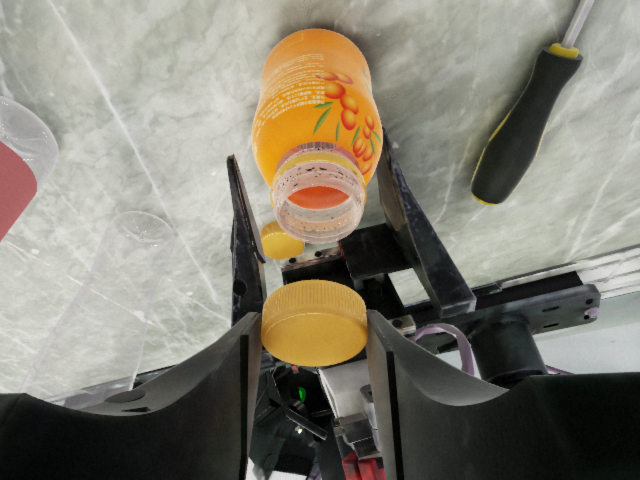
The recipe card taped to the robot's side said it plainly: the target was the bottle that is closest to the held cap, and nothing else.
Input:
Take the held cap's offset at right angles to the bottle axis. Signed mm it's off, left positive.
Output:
2.4 mm
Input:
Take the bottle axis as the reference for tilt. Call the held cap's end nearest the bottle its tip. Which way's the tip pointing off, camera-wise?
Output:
Away from the camera.
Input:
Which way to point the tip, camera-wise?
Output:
Toward the camera.
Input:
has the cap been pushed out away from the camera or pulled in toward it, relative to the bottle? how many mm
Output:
pushed out away from the camera, 22.8 mm
